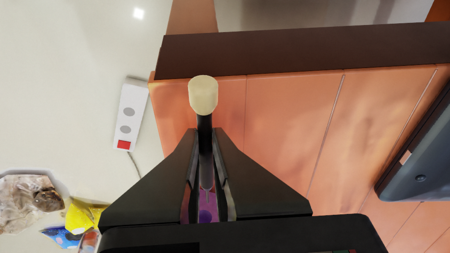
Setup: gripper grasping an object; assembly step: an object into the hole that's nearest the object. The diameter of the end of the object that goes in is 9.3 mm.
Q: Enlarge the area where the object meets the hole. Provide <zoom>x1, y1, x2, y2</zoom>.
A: <zoom>160, 150, 260, 250</zoom>
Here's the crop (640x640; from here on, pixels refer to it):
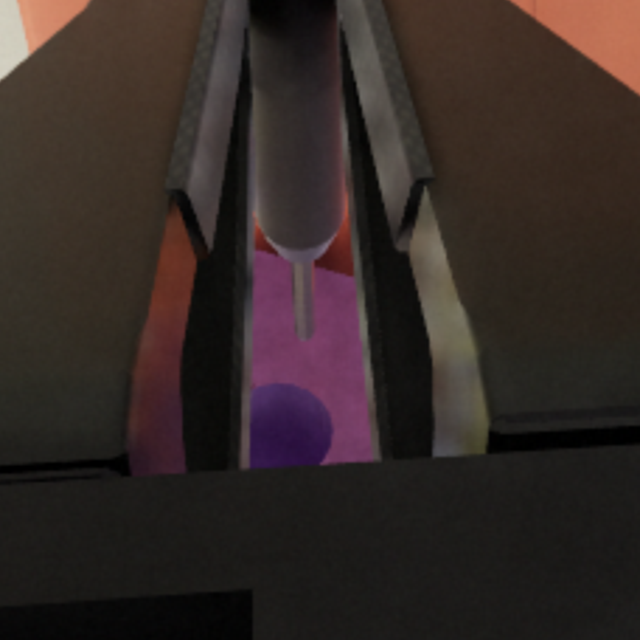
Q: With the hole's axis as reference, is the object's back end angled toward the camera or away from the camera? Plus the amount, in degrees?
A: toward, 8°
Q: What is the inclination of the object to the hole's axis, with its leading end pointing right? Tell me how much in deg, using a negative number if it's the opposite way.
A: 0
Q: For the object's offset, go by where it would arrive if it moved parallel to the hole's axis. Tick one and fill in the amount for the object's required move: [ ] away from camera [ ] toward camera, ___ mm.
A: Toward camera, 2.7 mm
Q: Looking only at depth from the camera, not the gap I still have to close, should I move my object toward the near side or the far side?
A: Toward the near side.
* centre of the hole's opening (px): (276, 432)
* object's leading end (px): (305, 340)
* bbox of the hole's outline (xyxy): [220, 383, 332, 485]
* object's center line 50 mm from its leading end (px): (295, 92)
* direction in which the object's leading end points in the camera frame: [-0.03, 0.66, 0.75]
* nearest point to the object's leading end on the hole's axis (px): (273, 363)
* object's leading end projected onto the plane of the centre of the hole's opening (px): (307, 409)
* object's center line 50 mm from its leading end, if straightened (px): (296, 33)
